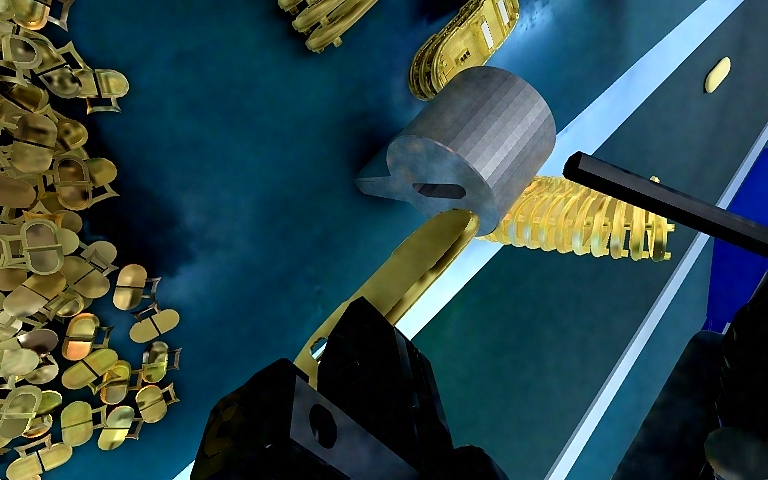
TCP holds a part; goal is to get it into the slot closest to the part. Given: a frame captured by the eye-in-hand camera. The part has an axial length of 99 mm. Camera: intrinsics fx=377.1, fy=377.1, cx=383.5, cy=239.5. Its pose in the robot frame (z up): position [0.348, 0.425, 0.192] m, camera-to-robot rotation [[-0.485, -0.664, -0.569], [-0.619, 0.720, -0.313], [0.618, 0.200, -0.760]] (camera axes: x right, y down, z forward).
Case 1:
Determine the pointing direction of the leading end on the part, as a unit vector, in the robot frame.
[-0.03, -1.00, 0.08]
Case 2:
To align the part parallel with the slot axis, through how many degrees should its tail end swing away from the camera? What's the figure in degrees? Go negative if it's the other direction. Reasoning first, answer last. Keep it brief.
If it were straight, the part would be seen about 61° from end-on
It's seen about 63° from end-on
Its tail end leans 63 - 61 = 2° away from the camera, so its leading end points toward the camera
So: -2
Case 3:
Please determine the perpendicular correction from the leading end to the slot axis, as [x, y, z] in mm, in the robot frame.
[7.6, 0.0, -14.8]
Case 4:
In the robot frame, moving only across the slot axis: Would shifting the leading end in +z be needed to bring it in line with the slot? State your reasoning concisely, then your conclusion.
Move right ≈ -15.4 mm, along [-0.75, 0.00, 0.66]
Move away from the camera ≈ 6.1 mm, along [-0.66, 0.00, -0.75]
z: -15.4 × 0.66 + 6.1 × -0.75 = -14.7 mm
So: No
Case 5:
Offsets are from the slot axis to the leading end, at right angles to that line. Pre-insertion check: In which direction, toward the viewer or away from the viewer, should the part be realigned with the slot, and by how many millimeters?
Away from the viewer, 6.1 mm
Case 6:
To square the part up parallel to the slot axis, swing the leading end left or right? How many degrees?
Left, 4°
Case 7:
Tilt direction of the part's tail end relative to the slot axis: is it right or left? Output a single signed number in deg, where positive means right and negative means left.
-4
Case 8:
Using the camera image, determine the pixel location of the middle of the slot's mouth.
(438, 190)
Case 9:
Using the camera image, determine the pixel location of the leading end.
(466, 211)
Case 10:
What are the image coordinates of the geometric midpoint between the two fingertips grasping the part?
(365, 310)
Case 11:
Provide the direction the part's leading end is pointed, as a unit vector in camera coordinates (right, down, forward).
[0.68, -0.68, 0.27]
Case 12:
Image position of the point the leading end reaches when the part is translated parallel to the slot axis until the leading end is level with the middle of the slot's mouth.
(469, 207)
